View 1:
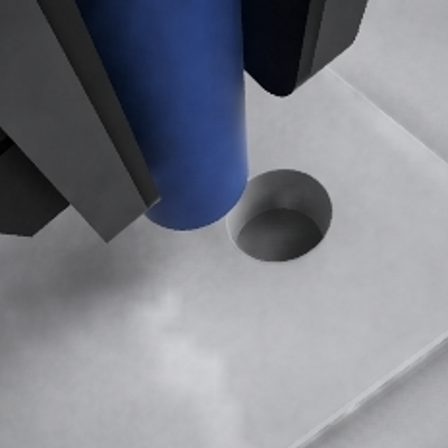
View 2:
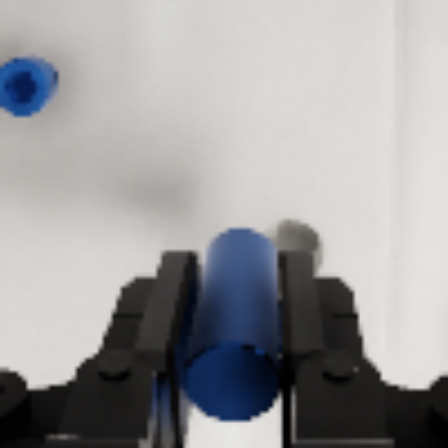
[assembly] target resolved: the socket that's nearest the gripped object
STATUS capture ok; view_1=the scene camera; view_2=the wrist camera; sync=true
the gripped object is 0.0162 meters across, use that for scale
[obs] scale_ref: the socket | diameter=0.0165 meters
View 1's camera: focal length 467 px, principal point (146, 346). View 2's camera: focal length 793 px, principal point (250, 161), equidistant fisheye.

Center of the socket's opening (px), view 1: (277, 214)
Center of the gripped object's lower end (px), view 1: (188, 176)
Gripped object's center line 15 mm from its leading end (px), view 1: (167, 103)
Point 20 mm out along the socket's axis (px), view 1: (276, 139)
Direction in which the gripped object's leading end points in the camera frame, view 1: [0.24, 0.17, 0.96]
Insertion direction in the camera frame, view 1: [0.27, 0.21, 0.94]
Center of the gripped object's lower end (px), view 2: (241, 260)
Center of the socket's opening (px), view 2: (289, 253)
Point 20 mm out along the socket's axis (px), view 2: (290, 285)
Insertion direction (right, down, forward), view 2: [0.03, -0.25, 0.97]
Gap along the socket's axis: 18.0 mm
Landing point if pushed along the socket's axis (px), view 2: (244, 233)
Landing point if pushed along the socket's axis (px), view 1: (208, 234)

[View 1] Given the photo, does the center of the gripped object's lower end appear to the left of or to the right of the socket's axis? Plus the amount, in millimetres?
11.9 mm left

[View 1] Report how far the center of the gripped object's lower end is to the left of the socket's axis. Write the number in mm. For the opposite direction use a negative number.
11.9

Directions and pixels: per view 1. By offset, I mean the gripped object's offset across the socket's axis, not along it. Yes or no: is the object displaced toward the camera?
Yes

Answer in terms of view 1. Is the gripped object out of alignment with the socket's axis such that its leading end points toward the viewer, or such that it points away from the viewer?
Away

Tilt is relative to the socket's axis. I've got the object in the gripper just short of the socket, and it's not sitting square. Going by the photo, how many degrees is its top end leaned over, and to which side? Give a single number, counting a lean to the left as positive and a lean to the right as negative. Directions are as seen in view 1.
-2°

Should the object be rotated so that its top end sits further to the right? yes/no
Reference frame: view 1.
no

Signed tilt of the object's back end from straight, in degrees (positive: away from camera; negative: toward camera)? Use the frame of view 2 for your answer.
+3°

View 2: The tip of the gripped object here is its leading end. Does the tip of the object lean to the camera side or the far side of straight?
It leans to the camera side, by 3°.

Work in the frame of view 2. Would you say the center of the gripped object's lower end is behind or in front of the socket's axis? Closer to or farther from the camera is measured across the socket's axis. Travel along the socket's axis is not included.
In front

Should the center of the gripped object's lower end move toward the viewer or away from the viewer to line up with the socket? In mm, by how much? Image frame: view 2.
4.9 mm away
